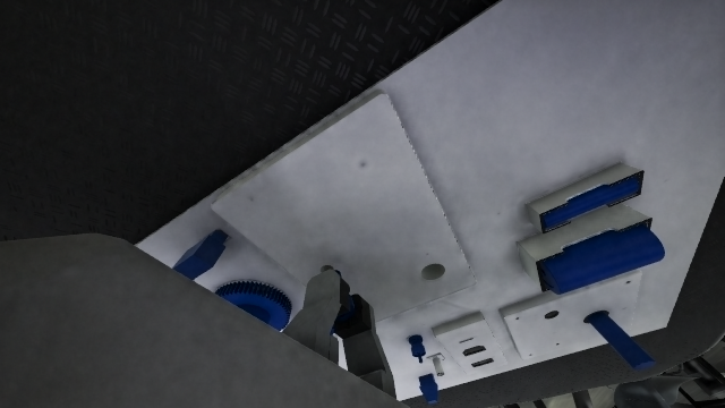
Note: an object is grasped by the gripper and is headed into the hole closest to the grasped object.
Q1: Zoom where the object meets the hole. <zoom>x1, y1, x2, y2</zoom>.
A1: <zoom>280, 210, 400, 330</zoom>
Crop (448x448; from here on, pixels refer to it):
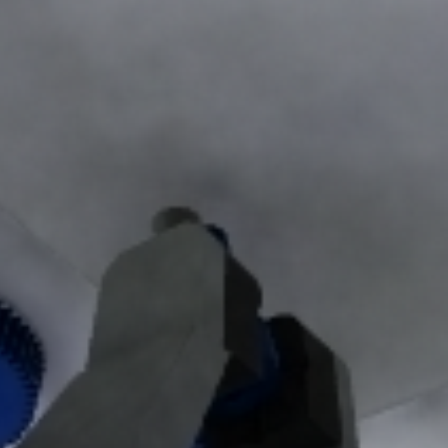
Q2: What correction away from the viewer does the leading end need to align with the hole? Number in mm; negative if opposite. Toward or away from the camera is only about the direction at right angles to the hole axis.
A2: 3.4
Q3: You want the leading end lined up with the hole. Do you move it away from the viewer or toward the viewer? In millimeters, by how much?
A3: 3.4 mm away
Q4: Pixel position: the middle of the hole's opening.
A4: [176, 225]
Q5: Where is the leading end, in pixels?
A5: [203, 243]
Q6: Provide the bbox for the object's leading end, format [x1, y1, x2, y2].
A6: [179, 224, 227, 262]
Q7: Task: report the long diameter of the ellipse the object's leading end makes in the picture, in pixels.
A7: 50
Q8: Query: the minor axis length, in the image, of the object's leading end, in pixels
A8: 36
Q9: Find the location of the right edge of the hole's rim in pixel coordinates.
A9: [202, 226]
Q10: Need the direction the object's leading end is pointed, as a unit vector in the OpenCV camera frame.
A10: [-0.27, -0.42, 0.86]
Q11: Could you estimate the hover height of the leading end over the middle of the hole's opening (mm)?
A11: 6.6
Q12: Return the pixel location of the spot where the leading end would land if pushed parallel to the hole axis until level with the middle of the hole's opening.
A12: [205, 213]
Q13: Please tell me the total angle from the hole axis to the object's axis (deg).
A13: 14
